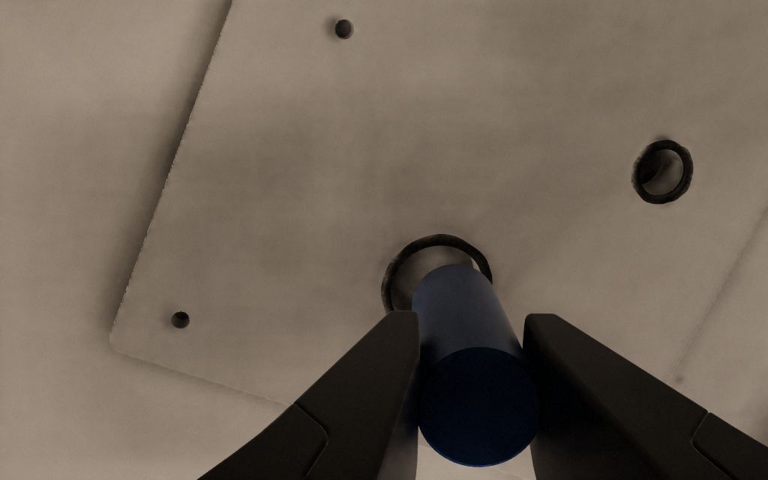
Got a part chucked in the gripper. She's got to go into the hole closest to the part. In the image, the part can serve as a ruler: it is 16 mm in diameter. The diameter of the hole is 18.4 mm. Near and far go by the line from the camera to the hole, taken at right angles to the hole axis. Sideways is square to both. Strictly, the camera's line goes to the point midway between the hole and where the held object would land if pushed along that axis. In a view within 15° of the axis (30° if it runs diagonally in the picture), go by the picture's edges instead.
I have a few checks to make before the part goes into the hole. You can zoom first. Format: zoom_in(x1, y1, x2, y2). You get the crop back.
zoom_in(260, 100, 640, 480)
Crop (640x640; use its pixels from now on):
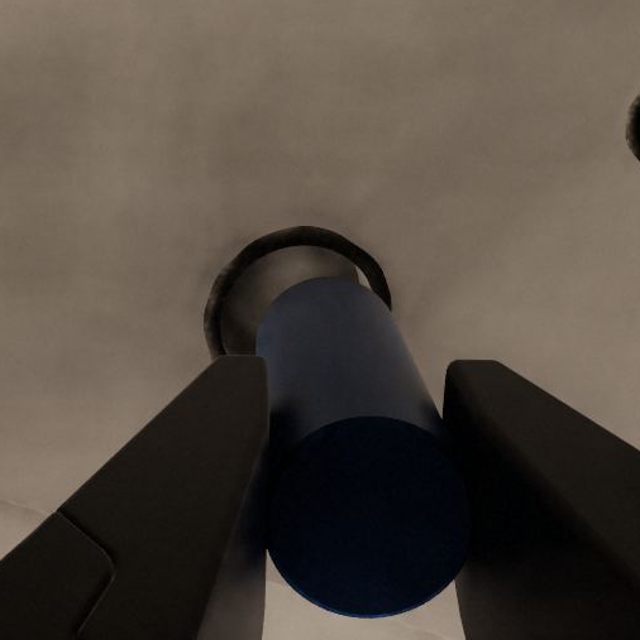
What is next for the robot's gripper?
Tilt the part's rear end 4.8° to the right and 10.9° away from the viewer, pivoting on its leading end. Move the part 1 mm to the left and 1 mm toward the viewer. Then guide it straight in.
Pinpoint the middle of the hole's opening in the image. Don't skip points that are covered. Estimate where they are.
(299, 321)
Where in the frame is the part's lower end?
(327, 345)
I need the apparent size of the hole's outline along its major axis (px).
160 px
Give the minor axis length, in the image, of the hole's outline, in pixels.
145 px
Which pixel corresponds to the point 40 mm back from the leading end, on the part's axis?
(359, 475)
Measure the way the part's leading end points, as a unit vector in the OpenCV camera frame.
[0.03, -0.18, 0.98]
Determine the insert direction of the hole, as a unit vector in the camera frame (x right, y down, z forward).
[-0.14, -0.30, 0.94]
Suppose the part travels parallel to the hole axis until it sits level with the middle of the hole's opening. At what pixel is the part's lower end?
(313, 322)
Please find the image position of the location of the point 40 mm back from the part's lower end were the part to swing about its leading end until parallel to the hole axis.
(438, 528)
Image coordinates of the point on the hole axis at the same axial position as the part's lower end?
(312, 344)
